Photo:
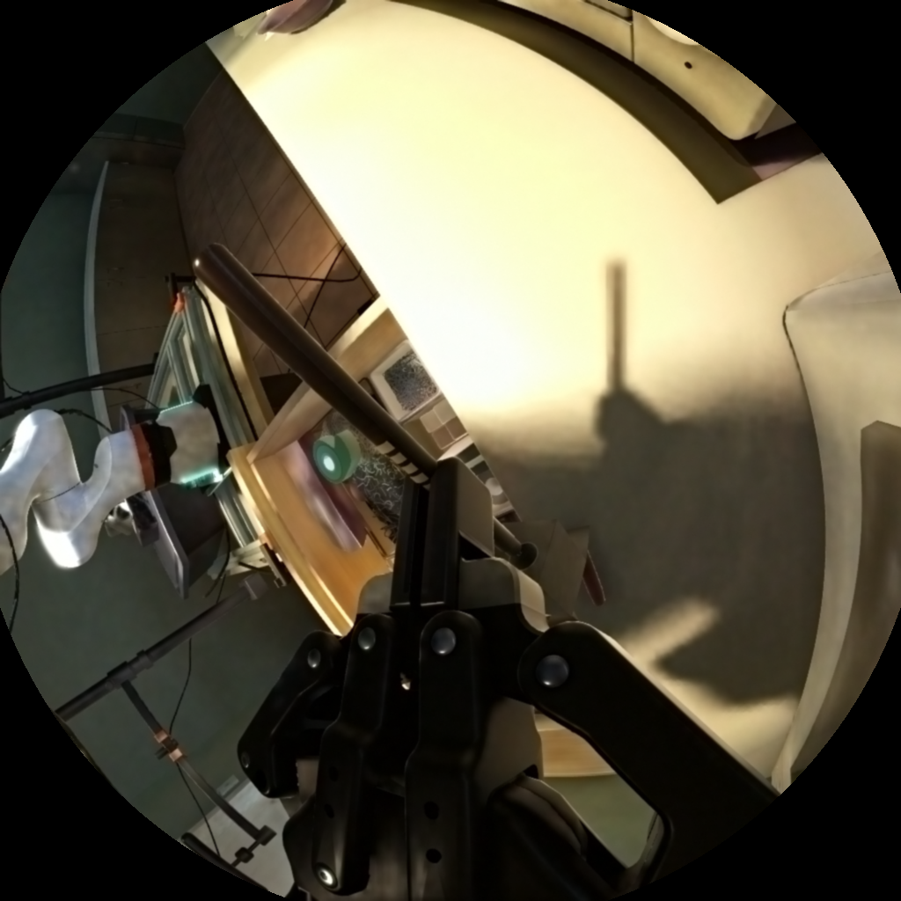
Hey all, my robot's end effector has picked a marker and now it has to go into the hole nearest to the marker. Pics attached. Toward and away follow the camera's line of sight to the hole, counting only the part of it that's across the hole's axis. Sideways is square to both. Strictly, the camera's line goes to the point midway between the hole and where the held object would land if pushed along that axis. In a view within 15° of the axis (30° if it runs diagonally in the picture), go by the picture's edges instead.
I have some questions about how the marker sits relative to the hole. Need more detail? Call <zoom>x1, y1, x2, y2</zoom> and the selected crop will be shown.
<zoom>470, 500, 570, 600</zoom>
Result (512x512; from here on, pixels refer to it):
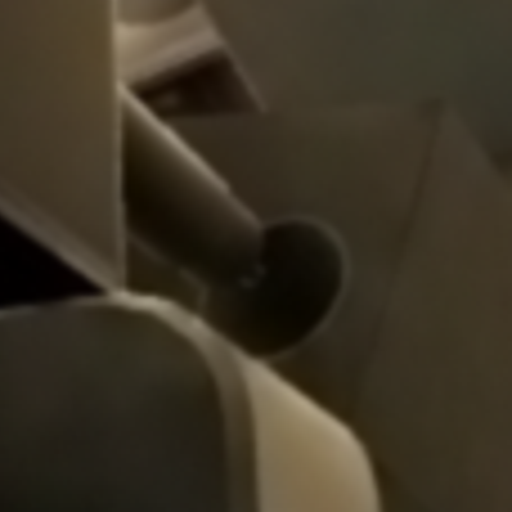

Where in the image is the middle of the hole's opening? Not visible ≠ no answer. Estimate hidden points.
(272, 288)

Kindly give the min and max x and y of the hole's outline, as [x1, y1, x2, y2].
[203, 221, 343, 359]

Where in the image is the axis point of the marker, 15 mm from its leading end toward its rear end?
(173, 205)

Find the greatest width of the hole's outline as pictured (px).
159

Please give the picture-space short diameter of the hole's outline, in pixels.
114

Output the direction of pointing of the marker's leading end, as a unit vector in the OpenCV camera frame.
[0.53, 0.57, 0.63]

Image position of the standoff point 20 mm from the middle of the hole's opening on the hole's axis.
(137, 146)

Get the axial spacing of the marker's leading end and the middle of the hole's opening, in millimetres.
3

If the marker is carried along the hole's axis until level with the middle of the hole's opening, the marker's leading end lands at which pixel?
(272, 295)

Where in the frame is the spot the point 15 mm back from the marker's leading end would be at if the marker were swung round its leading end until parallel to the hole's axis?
(153, 169)

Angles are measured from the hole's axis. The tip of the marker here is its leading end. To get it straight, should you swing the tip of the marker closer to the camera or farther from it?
closer

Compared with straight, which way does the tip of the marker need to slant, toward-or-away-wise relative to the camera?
Toward the camera

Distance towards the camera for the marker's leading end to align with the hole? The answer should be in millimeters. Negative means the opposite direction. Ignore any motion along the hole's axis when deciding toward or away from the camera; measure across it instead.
0
